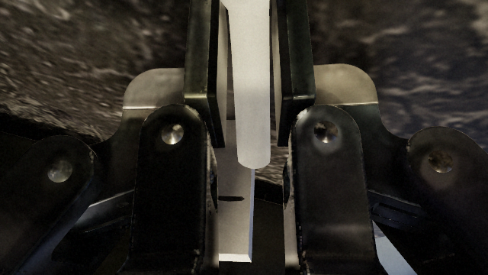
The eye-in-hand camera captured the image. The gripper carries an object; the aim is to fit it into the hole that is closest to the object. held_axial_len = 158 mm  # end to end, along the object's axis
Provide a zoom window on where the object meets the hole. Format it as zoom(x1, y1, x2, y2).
zoom(200, 120, 320, 240)
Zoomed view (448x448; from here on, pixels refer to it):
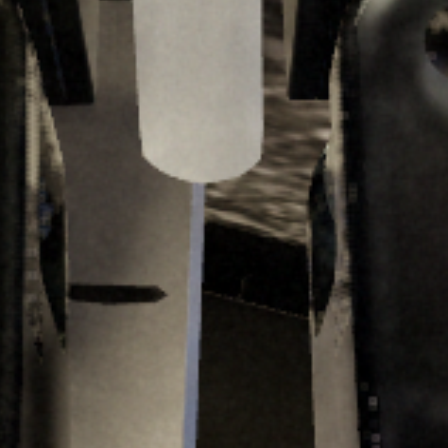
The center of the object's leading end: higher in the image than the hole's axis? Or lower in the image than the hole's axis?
Higher
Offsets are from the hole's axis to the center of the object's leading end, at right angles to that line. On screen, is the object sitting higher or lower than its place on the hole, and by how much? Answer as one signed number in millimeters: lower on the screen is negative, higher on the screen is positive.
+2 mm
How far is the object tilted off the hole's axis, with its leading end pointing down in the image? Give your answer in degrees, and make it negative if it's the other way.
8
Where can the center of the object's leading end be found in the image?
(203, 177)
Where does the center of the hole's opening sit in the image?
(110, 294)
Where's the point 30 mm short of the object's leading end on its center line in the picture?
(191, 28)
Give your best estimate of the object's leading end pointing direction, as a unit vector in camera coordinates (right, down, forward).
[0.06, 0.52, 0.85]
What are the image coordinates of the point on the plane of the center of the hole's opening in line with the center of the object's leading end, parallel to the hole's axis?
(214, 277)
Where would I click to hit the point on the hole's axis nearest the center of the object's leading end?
(71, 198)
